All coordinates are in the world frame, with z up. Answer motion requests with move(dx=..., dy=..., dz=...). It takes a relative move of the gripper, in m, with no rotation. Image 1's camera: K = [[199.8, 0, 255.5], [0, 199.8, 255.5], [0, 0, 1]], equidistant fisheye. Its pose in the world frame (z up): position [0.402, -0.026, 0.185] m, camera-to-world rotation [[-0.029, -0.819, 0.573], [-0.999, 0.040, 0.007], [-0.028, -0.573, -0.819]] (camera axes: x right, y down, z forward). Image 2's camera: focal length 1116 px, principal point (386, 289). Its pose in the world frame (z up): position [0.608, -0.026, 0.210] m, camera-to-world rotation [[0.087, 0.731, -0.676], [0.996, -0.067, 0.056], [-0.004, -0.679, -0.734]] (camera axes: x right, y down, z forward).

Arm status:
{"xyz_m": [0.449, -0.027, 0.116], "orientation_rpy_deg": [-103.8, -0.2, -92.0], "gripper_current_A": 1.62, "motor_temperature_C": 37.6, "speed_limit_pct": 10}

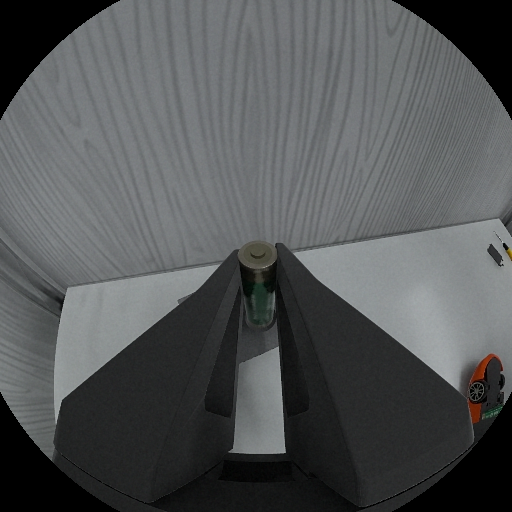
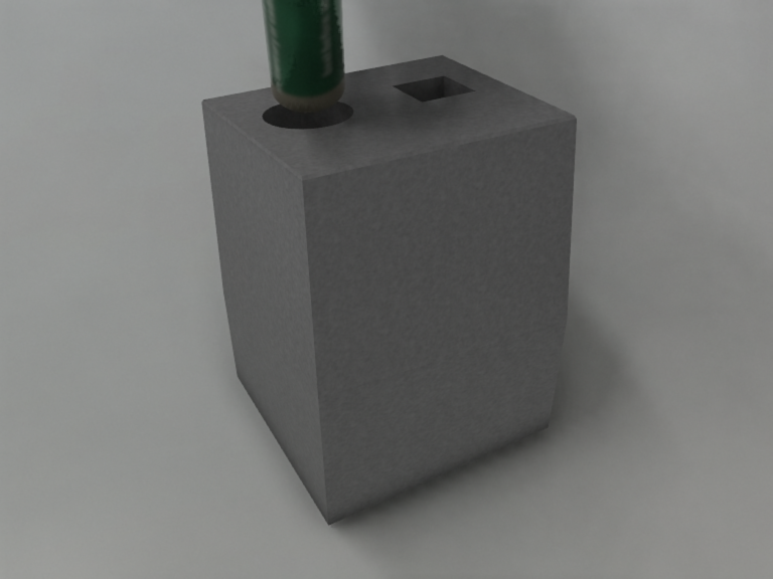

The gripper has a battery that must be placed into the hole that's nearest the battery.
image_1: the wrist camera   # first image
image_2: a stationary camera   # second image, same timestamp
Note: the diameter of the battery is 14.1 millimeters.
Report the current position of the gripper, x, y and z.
[0.449, -0.027, 0.116]
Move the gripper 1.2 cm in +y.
move(dx=0.000, dy=0.012, dz=0.000)
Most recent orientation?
[-103.8, -0.2, -92.0]
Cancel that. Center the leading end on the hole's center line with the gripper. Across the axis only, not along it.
move(dx=0.000, dy=0.000, dz=0.000)
